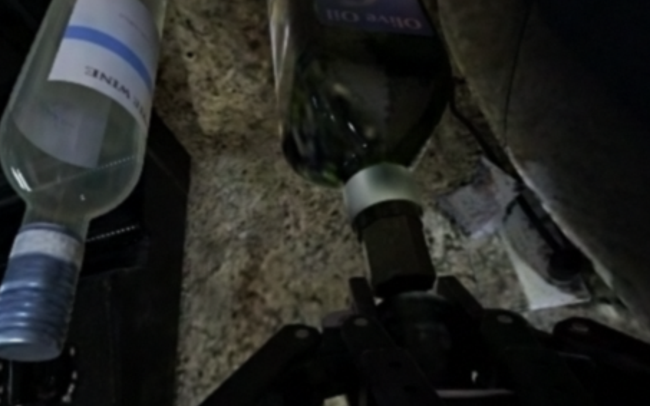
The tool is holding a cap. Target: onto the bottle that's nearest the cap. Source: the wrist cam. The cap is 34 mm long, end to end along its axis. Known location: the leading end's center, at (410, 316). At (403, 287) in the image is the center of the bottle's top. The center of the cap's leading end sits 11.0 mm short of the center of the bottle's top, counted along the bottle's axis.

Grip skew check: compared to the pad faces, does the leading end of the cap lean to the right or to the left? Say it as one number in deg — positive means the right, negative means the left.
0
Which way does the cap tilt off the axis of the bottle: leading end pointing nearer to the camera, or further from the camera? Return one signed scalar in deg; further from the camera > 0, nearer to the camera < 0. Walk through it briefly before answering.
If it were straight, the cap would be seen about 70° from end-on
It's seen about 57° from end-on
Its tail end leans 70 - 57 = 13° nearer to the camera, so its leading end points further from the camera
Final answer: 13
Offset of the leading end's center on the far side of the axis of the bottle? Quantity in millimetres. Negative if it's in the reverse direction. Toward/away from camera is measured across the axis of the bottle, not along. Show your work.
Leading end at (410, 316), bottle at (403, 287)
Gap along the axis ≈ 11.0 mm
Pushed straight on, it lands at (403, 290)
Its miss has a component of 2.7 px further from the camera
Scale that way ≈ 1.03 px/mm
Offset = 2.7 / 1.03 = 2.6 mm
Final answer: 2.6
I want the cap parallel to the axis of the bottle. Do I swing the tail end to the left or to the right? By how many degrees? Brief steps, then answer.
Leading end at (410, 316)
20 mm back along its center line: (420, 364)
If it were straight, that would be at (423, 368)
The difference has a component of 1.2 px to the left
At about 2.95 px/mm, that's 1.2 / 2.95 = 0.4 mm
Its tail end leans asin(0.4 / 20) = 1° that way, so its leading end points to the right
Final answer: right, 1 degree
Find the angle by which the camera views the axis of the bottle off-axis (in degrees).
66 degrees
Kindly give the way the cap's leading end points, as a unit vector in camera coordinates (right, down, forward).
[0.01, -0.74, 0.68]
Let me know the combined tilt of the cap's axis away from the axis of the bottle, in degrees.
13 degrees
